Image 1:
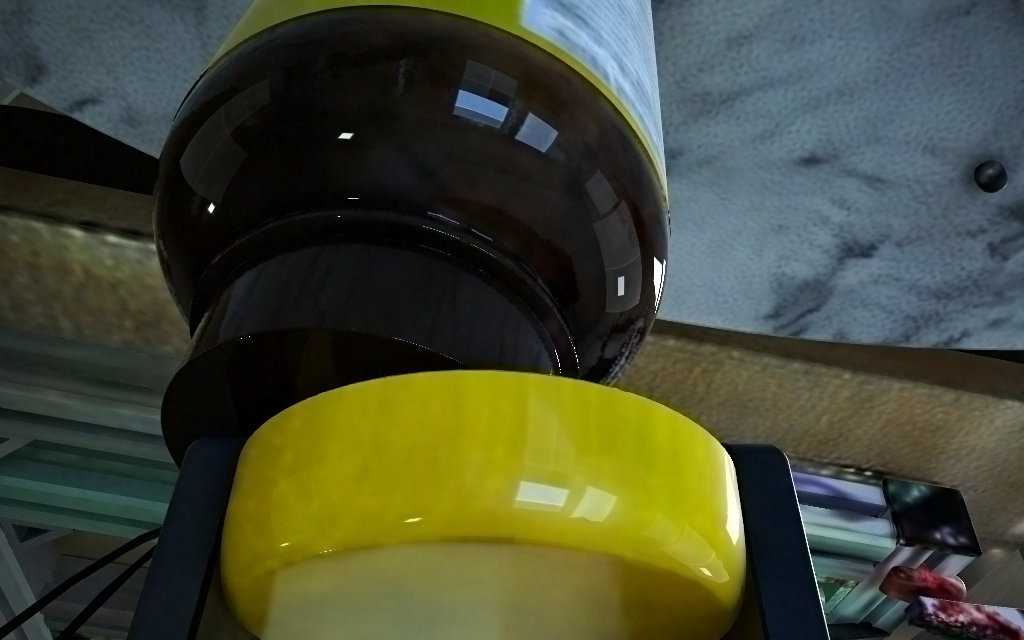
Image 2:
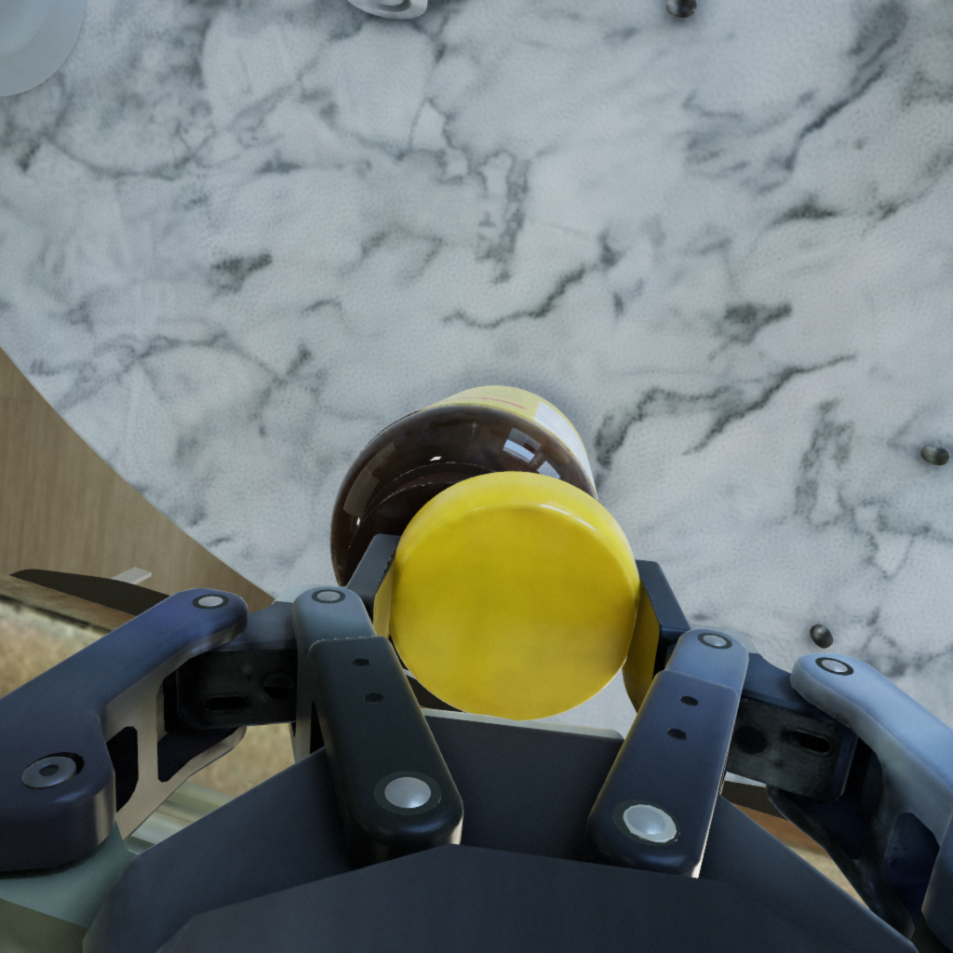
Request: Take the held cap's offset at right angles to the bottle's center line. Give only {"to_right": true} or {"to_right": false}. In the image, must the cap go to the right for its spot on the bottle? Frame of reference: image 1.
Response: {"to_right": false}

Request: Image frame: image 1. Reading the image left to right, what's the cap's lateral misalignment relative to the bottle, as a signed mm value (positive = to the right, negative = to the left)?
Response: +16.0 mm

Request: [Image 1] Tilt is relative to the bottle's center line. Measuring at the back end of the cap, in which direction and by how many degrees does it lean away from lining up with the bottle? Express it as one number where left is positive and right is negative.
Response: -5.6°

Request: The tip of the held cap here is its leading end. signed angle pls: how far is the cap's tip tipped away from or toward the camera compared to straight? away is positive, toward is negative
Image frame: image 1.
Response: -8.6°

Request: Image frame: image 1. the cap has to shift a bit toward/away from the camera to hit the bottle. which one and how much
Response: away, 6.2 mm

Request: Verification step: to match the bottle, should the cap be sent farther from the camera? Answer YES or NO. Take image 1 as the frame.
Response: YES
